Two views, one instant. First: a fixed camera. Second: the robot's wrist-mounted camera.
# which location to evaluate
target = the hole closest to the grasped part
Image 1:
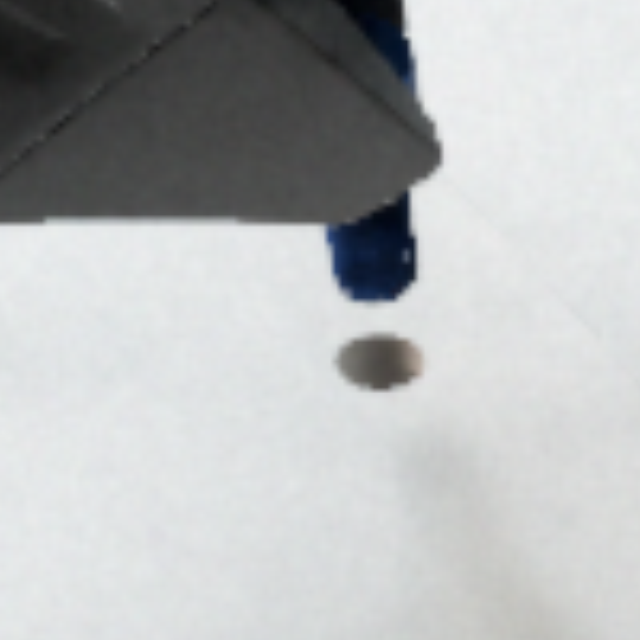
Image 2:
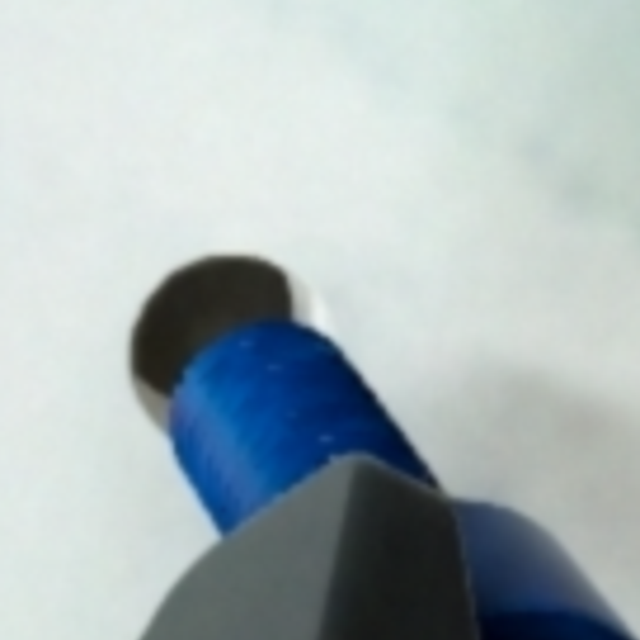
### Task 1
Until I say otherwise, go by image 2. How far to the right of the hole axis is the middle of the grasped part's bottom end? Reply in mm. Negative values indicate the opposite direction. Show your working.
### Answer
Leading end at (258, 405), hole at (232, 356)
Gap along the axis ≈ 11.0 mm
Pushed straight in, it lands at (231, 365)
Its miss has a component of 1.3 px to the left
Scale that way ≈ 22.11 px/mm
Offset = 1.3 / 22.11 = 0.1 mm
=> -0.1
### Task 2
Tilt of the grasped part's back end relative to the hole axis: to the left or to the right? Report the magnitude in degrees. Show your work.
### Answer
Leading end at (258, 405)
10 mm back along its center line: (331, 516)
If it were straight, that would be at (288, 449)
The difference has a component of 45.3 px to the right
At about 25.97 px/mm, that's 45.3 / 25.97 = 1.7 mm
Its back end leans asin(1.7 / 10) = 10° that way, so its leading end points to the left
=> 10 degrees right
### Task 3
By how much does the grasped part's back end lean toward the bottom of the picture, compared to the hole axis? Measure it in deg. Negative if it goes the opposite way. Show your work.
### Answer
Leading end at (258, 405)
10 mm back along its center line: (331, 516)
If it were straight, that would be at (288, 449)
The difference has a component of 70.6 px toward the bottom of the picture
At about 25.88 px/mm, that's 70.6 / 25.88 = 2.7 mm
Its back end leans asin(2.7 / 10) = 16° that way, so its leading end points toward the top of the picture
=> 16
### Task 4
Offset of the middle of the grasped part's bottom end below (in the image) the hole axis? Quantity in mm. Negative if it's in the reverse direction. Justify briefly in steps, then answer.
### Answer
Leading end at (258, 405), hole at (232, 356)
Gap along the axis ≈ 11.0 mm
Pushed straight in, it lands at (231, 365)
Its miss has a component of 9.1 px toward the bottom of the picture
Scale that way ≈ 22.15 px/mm
Offset = 9.1 / 22.15 = 0.4 mm
=> 0.4
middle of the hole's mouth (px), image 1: (380, 360)
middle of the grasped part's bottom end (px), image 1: (376, 271)
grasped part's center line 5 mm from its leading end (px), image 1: (370, 238)
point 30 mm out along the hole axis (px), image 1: (377, 94)
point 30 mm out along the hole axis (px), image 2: (321, 484)
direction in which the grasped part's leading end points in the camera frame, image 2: [-0.27, -0.44, 0.86]
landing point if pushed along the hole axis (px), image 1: (377, 361)
